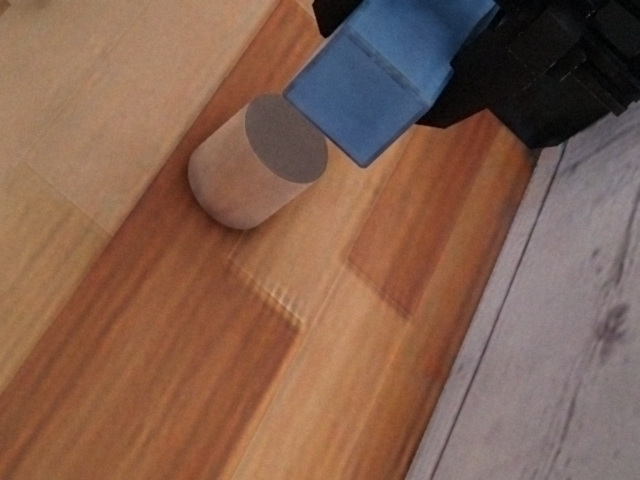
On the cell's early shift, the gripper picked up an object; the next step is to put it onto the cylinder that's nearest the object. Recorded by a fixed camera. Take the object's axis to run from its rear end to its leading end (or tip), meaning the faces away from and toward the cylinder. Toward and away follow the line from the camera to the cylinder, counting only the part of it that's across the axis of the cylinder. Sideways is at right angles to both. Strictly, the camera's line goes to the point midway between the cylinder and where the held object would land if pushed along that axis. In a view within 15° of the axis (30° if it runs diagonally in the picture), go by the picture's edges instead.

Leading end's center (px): [365, 75]
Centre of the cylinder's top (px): [287, 137]
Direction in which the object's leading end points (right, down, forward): [-0.55, 0.50, 0.67]
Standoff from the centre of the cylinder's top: 35 mm
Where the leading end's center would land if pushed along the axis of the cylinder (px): [287, 138]
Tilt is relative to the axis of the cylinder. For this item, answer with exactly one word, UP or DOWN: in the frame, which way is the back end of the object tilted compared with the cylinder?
UP
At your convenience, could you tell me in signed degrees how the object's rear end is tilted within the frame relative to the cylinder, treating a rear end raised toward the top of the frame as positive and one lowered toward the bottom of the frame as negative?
+5°
